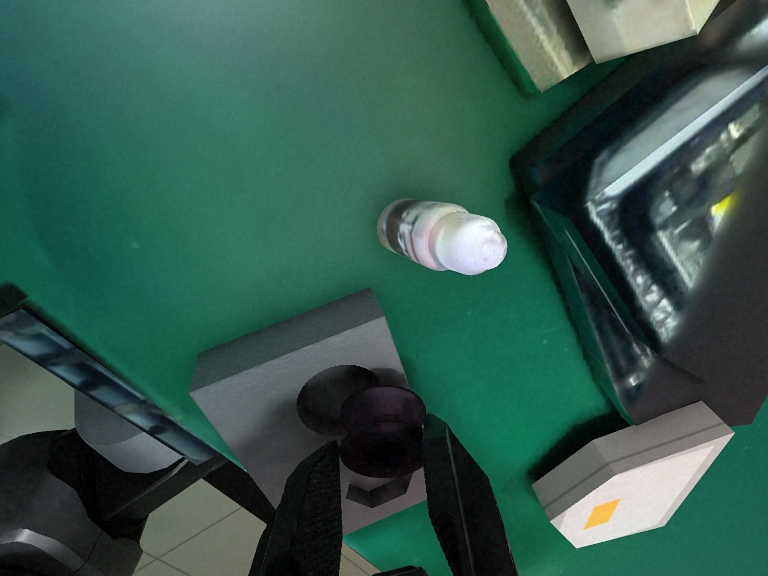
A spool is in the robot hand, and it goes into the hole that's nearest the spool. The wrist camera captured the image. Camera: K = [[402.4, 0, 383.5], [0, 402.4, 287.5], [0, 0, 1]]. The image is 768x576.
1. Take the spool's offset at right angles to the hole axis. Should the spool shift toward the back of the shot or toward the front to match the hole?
Toward the back

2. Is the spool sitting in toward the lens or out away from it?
in

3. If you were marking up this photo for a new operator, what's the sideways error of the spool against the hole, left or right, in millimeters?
Right, 14.3 mm

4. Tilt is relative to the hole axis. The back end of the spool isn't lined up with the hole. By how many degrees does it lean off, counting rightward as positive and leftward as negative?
-12.8°

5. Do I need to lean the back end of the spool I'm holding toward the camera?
Yes.

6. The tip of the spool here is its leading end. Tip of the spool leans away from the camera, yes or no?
No

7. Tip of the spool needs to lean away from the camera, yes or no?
Yes
